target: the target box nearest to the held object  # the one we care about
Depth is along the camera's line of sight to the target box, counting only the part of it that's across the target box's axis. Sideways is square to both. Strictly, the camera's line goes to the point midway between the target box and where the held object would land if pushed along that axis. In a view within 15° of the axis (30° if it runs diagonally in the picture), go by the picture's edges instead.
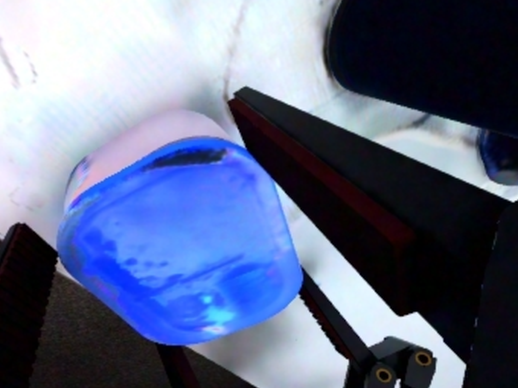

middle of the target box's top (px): [189, 258]
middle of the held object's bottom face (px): [191, 266]
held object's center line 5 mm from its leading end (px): [193, 274]
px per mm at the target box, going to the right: 1.9
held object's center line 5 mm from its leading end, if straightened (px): [194, 273]
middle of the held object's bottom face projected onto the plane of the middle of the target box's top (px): [188, 258]
